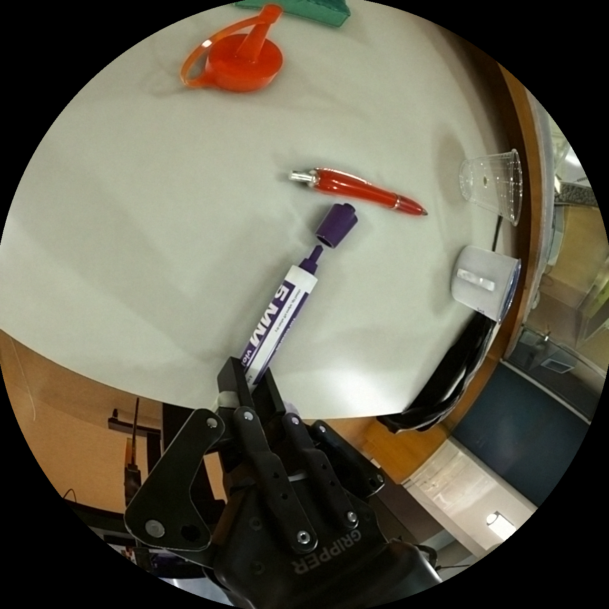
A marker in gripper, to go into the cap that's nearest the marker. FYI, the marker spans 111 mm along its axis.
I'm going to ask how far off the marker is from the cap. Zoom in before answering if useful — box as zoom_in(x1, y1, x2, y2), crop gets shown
zoom_in(260, 210, 360, 310)
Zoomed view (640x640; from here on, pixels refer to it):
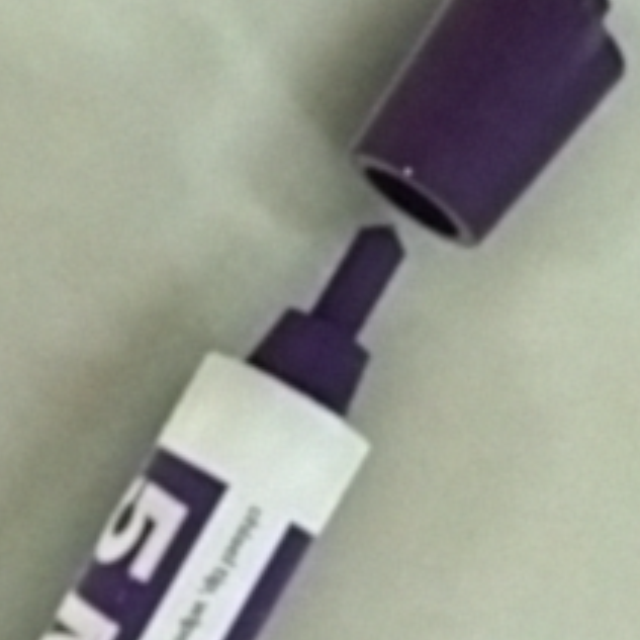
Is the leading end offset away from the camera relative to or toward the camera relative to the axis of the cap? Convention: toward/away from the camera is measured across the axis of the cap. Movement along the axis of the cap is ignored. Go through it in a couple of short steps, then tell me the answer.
Leading end at (393, 223), cap at (411, 201)
Gap along the axis ≈ 3.6 mm
Pushed straight in, it lands at (416, 193)
Its miss has a component of 9.3 px toward the camera
Scale that way ≈ 2.46 px/mm
Offset = 9.3 / 2.46 = 3.8 mm
Answer: toward
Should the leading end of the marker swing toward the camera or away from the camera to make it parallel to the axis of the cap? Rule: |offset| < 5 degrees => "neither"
neither
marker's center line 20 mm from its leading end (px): (285, 407)
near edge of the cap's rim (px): (419, 190)
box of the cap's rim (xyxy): [363, 165, 459, 237]
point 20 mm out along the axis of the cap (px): (289, 368)
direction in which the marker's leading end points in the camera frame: [0.50, -0.86, -0.04]
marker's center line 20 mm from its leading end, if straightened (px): (267, 396)
